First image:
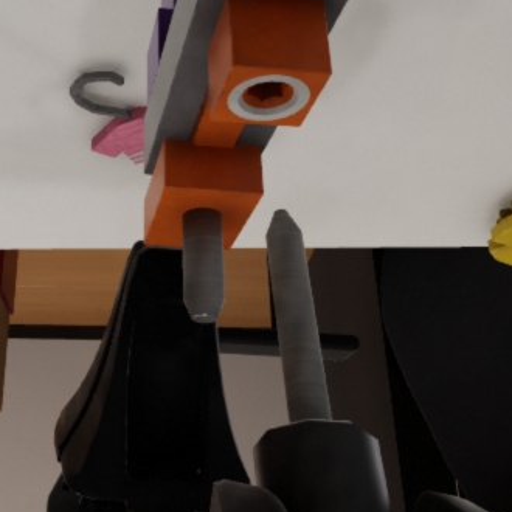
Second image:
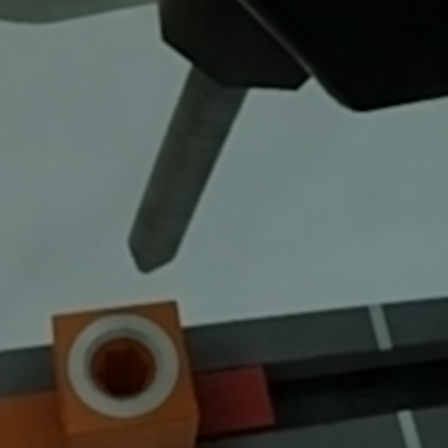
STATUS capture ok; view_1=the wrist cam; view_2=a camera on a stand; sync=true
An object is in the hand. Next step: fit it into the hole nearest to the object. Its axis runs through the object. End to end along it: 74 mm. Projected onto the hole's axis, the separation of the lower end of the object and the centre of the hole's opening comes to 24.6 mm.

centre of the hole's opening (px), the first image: (268, 98)
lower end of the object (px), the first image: (280, 211)
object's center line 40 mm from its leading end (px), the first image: (312, 437)
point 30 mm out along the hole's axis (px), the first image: (278, 244)
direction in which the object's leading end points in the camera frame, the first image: [0.04, -0.82, 0.56]
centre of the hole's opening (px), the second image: (123, 364)
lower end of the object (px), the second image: (144, 267)
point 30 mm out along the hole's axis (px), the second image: (130, 243)
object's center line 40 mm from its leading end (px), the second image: (243, 26)
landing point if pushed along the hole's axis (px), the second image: (137, 363)
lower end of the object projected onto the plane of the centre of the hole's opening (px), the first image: (271, 93)

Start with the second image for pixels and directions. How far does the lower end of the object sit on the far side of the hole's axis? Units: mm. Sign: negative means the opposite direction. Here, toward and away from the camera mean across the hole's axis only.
0.3

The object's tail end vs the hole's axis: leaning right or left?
right

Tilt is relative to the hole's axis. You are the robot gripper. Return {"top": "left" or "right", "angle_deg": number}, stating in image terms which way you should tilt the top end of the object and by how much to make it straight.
{"top": "left", "angle_deg": 8.7}

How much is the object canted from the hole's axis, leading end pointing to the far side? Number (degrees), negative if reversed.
-1.5

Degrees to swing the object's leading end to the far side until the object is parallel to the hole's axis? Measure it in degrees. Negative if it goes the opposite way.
1.5

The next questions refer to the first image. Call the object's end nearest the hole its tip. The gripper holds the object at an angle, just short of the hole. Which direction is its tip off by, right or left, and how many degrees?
Left, 3.0 degrees

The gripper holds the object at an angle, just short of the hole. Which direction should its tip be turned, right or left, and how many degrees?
Right, 3.0 degrees
